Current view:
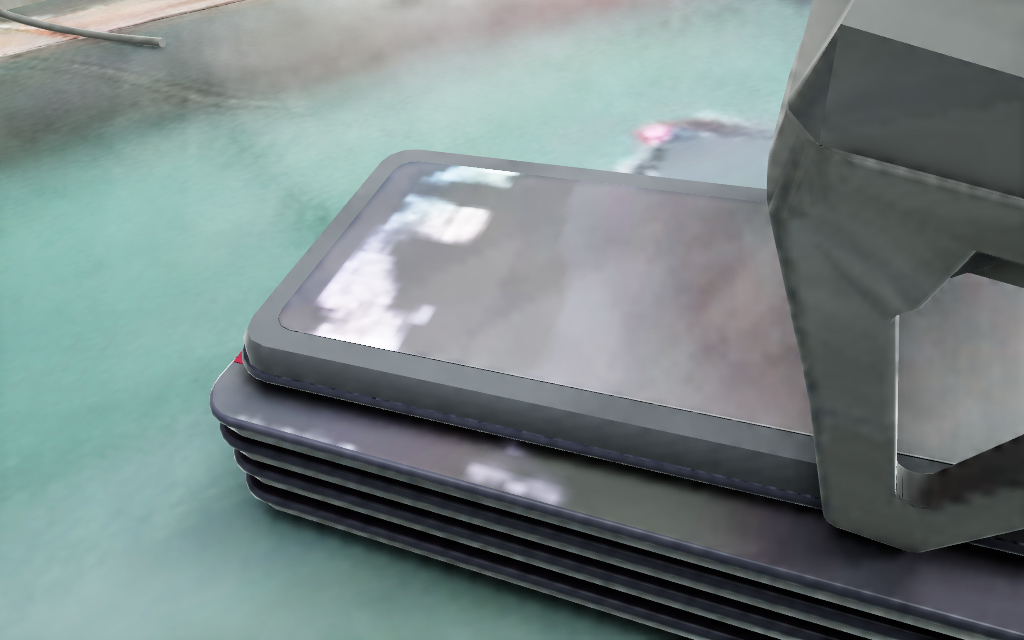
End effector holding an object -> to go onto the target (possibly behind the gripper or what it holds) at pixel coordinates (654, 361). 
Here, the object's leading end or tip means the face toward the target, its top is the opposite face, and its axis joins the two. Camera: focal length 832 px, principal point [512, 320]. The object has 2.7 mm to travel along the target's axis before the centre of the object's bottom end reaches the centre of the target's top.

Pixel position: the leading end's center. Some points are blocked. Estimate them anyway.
[686, 318]
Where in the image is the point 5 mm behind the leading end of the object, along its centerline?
[687, 299]
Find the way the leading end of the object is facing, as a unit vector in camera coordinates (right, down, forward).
[0.10, 0.73, 0.68]
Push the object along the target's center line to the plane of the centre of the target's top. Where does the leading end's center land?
[685, 328]
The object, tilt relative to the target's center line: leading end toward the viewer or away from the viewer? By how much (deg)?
away, 1.4°
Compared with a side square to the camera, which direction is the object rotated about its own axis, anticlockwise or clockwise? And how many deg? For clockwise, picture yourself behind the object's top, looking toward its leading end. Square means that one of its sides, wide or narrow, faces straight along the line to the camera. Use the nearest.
clockwise, 9.7°
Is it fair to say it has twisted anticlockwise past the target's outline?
Yes
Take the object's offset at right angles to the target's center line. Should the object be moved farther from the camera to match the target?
No
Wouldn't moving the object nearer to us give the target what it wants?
Yes
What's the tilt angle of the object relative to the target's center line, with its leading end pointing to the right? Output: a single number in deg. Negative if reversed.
-0.1
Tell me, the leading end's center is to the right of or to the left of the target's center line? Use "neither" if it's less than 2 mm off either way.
right
